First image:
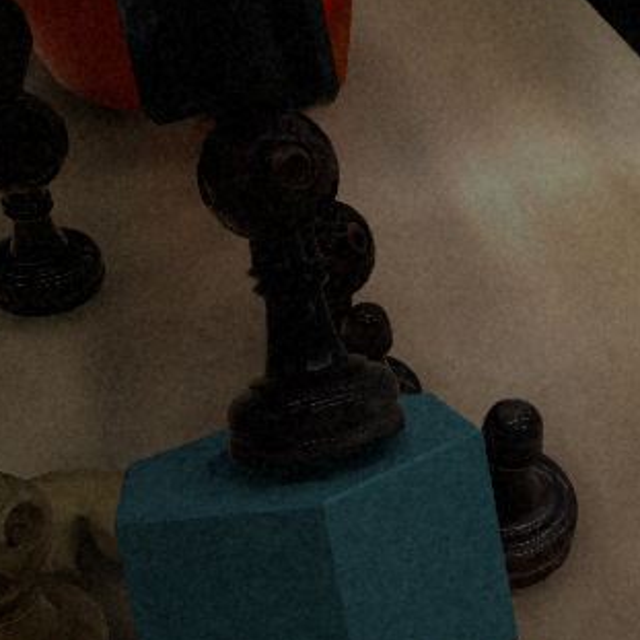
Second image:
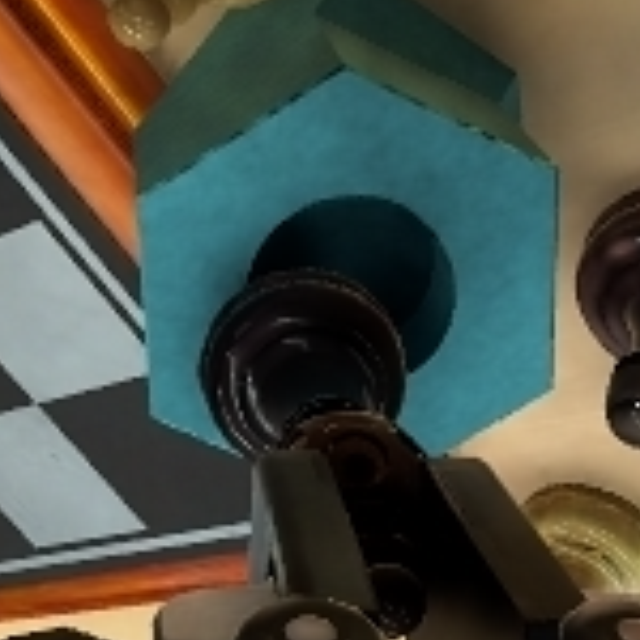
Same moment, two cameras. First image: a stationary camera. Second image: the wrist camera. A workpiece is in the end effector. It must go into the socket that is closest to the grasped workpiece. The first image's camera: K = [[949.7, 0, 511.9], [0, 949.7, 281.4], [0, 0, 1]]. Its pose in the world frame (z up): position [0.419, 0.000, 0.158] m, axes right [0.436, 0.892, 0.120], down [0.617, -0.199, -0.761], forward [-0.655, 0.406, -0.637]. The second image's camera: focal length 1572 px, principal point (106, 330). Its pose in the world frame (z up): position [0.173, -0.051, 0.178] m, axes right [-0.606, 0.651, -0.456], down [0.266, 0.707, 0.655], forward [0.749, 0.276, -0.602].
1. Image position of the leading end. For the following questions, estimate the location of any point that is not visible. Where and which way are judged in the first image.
(321, 441)

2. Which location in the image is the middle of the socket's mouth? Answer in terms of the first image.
(296, 446)

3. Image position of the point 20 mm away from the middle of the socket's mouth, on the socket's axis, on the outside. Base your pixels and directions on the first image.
(274, 332)

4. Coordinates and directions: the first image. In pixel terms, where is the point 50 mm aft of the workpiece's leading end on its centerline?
(259, 131)

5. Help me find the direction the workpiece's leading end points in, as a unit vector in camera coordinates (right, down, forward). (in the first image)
[0.17, 0.98, 0.10]

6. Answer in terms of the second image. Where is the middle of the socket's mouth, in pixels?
(349, 298)

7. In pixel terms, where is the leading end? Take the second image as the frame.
(298, 363)

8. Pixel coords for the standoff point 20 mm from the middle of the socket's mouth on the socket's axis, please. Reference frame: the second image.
(370, 354)

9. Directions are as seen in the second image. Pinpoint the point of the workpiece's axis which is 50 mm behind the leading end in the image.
(357, 535)

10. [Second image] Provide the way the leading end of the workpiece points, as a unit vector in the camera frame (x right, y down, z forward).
[-0.01, -0.36, 0.93]

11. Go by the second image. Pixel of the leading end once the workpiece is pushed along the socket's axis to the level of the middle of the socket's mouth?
(296, 355)

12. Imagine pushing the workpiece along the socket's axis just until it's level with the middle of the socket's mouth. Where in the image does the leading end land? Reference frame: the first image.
(324, 457)

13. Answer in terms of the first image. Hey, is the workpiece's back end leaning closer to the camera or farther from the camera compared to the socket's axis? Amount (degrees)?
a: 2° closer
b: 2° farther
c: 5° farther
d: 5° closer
b

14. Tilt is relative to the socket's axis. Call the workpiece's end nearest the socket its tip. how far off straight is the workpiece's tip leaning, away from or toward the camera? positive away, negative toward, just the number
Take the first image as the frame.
-2°

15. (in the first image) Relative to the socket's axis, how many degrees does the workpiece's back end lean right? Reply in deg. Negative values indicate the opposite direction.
0

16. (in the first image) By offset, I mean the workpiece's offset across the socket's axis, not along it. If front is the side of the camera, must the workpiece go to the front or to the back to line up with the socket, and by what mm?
To the back, 10 mm.

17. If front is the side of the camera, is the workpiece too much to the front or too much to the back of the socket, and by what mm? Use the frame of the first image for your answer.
Too much to the front, 10 mm.

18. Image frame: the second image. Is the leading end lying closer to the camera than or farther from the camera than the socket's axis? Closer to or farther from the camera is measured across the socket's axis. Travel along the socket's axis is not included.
Farther

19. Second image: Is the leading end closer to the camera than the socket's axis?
No
